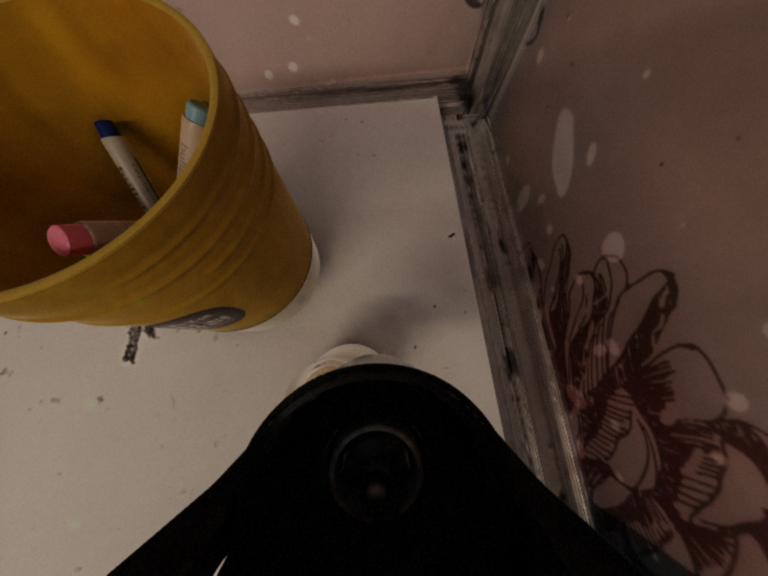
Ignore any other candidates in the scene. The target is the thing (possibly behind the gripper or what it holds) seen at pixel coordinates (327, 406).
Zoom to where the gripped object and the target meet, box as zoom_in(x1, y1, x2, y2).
zoom_in(210, 270, 510, 570)
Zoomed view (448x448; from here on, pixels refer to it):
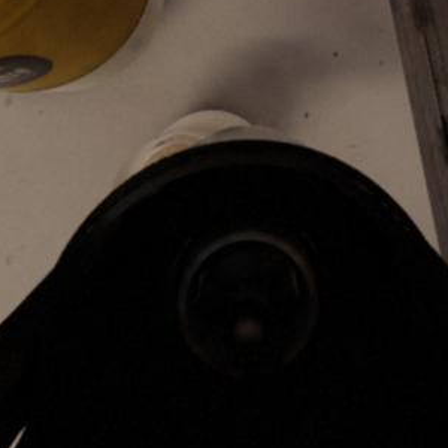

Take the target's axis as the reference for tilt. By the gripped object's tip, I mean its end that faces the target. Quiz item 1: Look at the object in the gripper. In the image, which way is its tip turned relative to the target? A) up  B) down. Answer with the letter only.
A

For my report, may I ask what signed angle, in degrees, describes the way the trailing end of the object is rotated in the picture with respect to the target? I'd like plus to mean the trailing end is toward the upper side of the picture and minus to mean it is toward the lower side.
-11°

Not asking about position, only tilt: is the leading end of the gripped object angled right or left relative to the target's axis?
Left

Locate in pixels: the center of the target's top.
(175, 203)

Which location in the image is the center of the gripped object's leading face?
(248, 207)

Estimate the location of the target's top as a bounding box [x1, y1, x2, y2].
[107, 134, 242, 279]

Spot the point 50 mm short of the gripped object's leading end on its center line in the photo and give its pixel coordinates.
(248, 338)

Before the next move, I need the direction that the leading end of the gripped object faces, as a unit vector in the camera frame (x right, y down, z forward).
[-0.03, 0.06, 1.00]

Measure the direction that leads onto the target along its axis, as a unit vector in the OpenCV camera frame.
[0.01, 0.26, 0.97]

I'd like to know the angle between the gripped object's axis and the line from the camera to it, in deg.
22 degrees

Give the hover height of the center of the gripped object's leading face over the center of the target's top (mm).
5 mm

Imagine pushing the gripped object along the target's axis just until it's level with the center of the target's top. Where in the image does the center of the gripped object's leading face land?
(248, 204)
